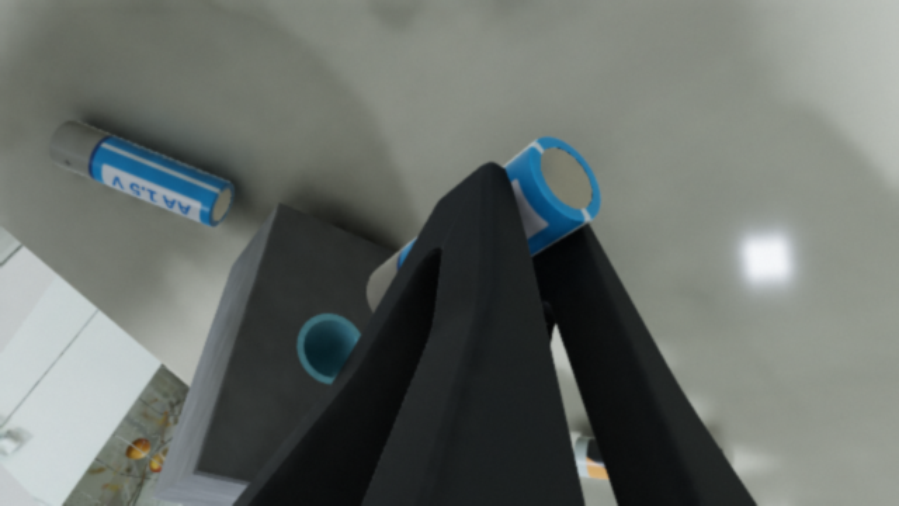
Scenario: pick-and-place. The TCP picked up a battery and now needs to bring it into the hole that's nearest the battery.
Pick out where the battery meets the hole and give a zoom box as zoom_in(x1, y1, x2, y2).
zoom_in(190, 120, 560, 490)
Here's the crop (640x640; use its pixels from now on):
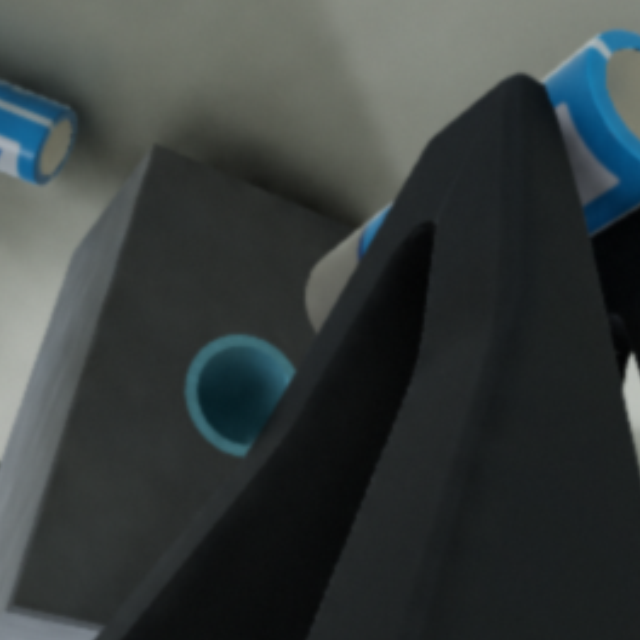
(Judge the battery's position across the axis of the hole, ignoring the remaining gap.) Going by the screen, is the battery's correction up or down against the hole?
The correction is up on the screen.
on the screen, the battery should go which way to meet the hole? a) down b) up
b
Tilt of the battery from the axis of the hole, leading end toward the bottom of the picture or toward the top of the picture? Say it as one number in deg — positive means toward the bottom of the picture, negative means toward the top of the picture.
0
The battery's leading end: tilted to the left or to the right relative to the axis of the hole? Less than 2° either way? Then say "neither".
neither
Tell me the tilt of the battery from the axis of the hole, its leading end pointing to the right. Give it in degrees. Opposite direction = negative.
0
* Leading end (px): (352, 311)
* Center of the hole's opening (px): (246, 394)
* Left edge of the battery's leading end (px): (299, 297)
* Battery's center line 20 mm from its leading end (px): (447, 244)
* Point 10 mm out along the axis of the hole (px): (276, 372)
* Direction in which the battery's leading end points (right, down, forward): [-0.56, 0.41, 0.72]
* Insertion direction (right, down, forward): [-0.56, 0.41, 0.72]
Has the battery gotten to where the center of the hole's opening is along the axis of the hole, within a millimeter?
No
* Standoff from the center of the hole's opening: 34.5 mm
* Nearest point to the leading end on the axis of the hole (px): (366, 308)
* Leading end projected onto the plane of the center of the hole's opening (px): (232, 398)
